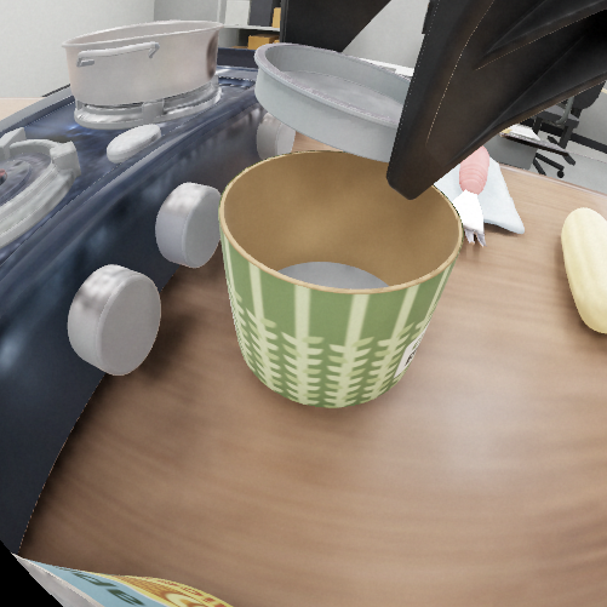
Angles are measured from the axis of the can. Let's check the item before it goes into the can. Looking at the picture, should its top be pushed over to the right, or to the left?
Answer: Left
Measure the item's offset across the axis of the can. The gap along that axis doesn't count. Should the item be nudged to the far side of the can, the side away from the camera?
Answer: No
